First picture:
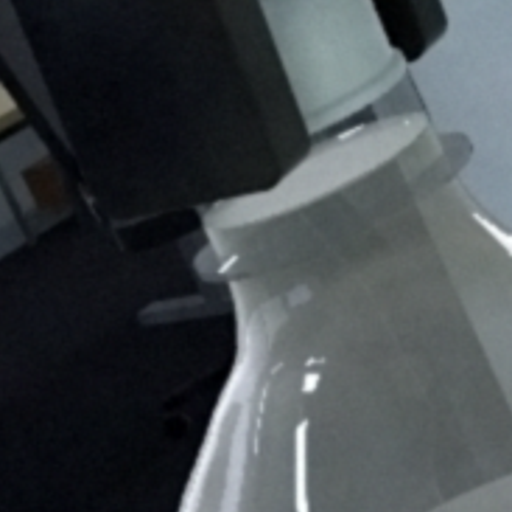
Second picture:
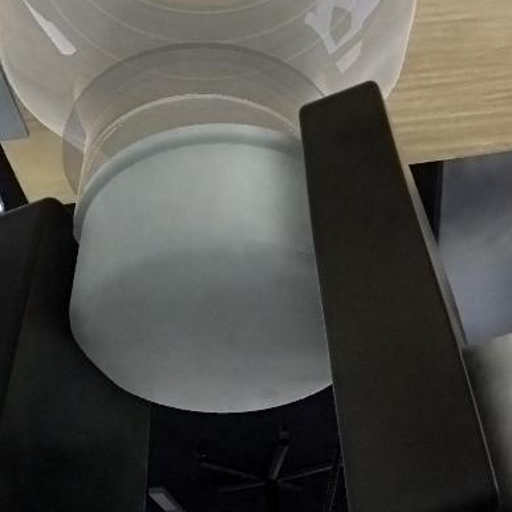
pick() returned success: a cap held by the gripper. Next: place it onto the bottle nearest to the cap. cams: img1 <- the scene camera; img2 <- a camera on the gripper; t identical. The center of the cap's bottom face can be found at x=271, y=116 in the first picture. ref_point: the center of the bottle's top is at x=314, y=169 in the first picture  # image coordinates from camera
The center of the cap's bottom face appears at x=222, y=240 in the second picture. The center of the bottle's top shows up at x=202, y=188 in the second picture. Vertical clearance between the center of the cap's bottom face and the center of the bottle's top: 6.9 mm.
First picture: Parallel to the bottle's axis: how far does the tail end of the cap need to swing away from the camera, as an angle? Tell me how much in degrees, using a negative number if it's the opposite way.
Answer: 3

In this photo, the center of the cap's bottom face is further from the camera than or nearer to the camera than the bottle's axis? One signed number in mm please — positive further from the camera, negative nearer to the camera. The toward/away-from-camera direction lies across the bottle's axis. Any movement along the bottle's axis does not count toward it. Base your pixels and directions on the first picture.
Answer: -0.8

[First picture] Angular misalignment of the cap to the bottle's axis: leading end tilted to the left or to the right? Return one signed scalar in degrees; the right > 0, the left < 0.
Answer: -4

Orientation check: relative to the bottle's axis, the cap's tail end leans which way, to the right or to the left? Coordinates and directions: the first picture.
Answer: right

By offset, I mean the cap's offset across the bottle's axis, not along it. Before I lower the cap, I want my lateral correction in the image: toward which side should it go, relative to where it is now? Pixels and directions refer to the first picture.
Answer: The right.

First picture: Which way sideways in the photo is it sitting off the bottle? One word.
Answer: left
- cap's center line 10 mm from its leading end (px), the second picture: x=222, y=322
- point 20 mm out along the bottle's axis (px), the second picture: x=204, y=357
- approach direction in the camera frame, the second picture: [-0.05, -0.64, 0.76]
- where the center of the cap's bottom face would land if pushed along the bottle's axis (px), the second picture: x=220, y=189
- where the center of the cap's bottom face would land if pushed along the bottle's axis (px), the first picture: x=300, y=178

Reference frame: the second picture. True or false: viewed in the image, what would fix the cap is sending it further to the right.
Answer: False

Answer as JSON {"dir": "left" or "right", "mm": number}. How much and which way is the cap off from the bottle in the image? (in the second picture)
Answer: {"dir": "right", "mm": 1.9}
